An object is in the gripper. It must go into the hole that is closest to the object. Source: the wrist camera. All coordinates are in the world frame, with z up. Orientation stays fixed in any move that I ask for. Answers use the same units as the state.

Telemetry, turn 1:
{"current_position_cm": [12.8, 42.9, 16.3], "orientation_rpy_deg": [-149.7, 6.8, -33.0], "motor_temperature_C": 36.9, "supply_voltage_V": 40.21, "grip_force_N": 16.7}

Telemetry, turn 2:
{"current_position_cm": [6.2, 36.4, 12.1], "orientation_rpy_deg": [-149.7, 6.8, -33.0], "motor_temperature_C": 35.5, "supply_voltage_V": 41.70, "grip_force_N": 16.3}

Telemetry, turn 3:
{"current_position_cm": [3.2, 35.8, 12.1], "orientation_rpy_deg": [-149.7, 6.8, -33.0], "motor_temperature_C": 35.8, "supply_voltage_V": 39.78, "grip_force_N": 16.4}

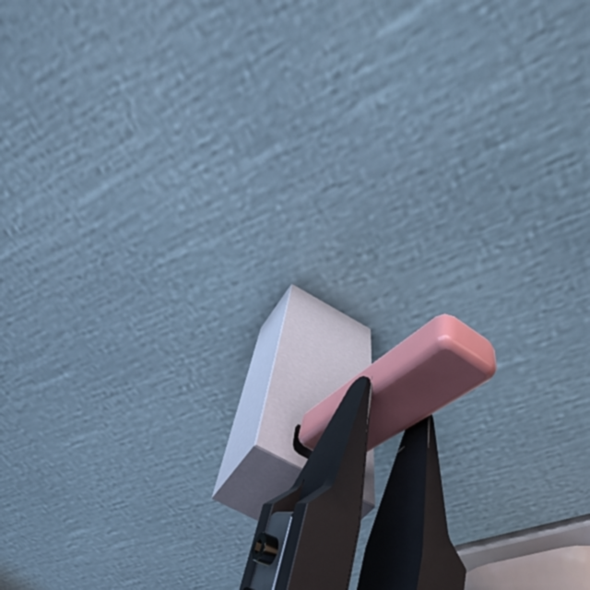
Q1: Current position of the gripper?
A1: [3.2, 35.8, 12.1]
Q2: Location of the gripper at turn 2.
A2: [6.2, 36.4, 12.1]
